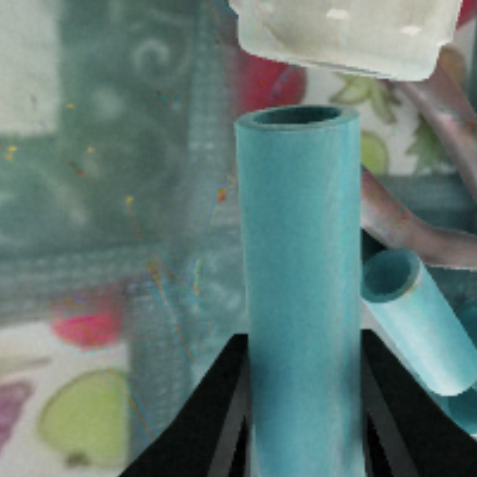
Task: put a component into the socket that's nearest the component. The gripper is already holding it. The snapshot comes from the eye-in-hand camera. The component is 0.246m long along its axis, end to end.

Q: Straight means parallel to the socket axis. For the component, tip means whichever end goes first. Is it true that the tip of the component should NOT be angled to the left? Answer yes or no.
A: yes
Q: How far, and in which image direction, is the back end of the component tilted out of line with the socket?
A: 11° to the right
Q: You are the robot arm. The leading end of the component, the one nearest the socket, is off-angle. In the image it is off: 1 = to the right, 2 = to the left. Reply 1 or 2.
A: 2
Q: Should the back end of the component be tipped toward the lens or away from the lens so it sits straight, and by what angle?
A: Toward the lens, 7°
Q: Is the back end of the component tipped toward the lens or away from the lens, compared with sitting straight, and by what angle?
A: Away from the lens, 7°
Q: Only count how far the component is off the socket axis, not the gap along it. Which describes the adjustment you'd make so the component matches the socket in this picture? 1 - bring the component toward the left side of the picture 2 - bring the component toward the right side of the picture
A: 2
